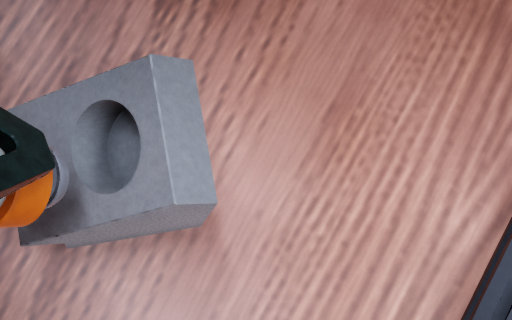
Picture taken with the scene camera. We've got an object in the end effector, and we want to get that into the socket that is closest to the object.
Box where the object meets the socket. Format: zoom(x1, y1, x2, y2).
zoom(0, 50, 260, 310)
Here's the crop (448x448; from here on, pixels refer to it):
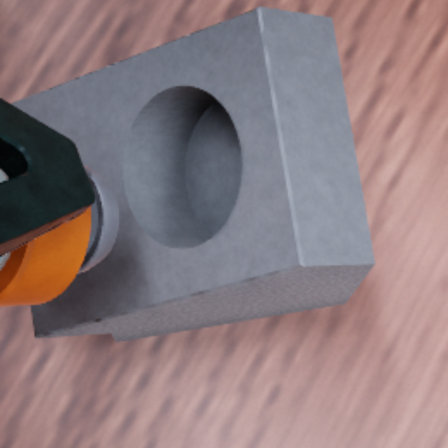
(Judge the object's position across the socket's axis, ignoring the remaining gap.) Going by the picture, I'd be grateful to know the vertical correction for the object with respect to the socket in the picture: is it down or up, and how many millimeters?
Up, 10.4 mm
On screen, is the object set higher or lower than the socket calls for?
lower
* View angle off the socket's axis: 44°
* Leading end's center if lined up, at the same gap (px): (85, 163)
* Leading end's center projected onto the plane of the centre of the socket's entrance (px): (183, 218)
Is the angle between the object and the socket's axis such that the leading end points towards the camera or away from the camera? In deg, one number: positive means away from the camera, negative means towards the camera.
-1
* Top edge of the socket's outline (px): (182, 85)
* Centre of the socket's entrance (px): (181, 167)
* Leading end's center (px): (87, 218)
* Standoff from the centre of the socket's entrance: 26.1 mm
